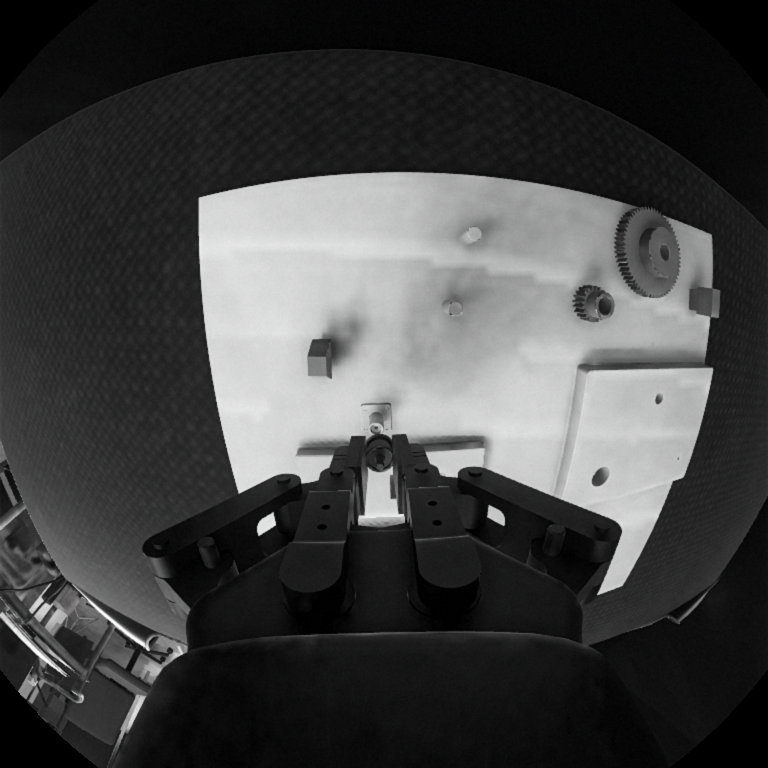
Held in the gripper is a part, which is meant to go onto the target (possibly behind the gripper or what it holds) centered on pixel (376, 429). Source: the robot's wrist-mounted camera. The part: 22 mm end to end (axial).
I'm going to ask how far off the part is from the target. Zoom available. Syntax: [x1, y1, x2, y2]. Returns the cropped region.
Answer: [330, 390, 430, 490]
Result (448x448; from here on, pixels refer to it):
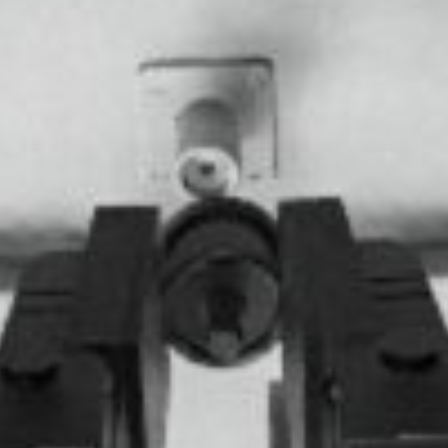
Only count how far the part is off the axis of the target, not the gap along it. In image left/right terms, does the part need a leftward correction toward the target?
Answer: Yes
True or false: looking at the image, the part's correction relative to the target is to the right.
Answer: False
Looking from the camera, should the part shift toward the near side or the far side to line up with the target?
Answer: Near side
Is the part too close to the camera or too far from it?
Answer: Too far
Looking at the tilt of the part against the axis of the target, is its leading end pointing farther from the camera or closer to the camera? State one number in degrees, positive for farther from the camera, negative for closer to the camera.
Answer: 4
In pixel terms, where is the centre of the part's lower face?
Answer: (221, 254)
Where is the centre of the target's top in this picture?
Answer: (207, 176)
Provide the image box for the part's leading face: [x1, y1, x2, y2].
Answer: [155, 194, 286, 313]
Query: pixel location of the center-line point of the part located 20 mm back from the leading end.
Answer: (223, 335)
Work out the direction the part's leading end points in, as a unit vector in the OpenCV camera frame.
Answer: [-0.02, -0.22, 0.97]
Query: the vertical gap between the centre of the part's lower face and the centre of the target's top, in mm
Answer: 17.0 mm
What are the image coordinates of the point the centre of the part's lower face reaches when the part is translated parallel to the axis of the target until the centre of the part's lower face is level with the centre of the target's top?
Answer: (220, 189)
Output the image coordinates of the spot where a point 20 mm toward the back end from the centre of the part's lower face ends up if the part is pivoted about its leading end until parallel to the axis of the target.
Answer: (222, 348)
